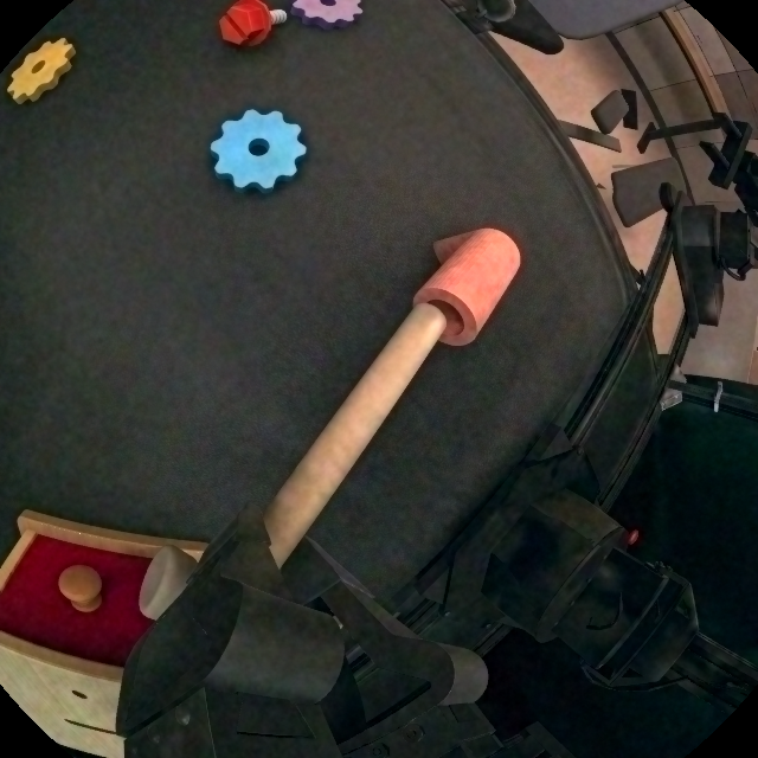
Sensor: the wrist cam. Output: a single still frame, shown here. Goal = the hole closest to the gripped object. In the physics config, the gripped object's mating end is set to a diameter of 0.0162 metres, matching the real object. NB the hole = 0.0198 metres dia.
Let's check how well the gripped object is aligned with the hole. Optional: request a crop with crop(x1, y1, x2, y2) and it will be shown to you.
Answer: crop(320, 250, 500, 430)
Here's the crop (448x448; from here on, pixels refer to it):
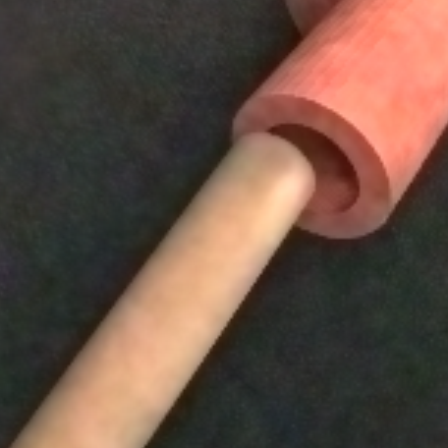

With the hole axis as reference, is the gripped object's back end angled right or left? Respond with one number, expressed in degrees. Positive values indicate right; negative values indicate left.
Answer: 4

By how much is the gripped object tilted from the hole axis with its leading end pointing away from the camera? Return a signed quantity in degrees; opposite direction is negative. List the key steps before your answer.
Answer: Leading end at [279, 159]
50 mm back along its center line: [117, 397]
If it were straight, that would be at [103, 374]
The difference has a component of 12.2 px farther from the camera
At about 2.41 px/mm, that's 12.2 / 2.41 = 5.1 mm
Its back end leans asin(5.1 / 50) = 6° that way, so its leading end points closer to the camera
So: -6

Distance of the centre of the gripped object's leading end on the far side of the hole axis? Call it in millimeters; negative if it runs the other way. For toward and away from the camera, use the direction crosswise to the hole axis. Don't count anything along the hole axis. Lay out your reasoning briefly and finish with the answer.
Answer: Leading end at [279, 159], hole at [308, 170]
Gap along the axis ≈ 3.6 mm
Pushed straight in, it lands at [289, 147]
Its miss has a component of 5.9 px closer to the camera
Scale that way ≈ 3.71 px/mm
Offset = 5.9 / 3.71 = 1.6 mm
So: -1.6
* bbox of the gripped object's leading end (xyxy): [240, 126, 318, 190]
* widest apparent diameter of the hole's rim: 113 px
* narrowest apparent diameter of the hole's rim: 72 px
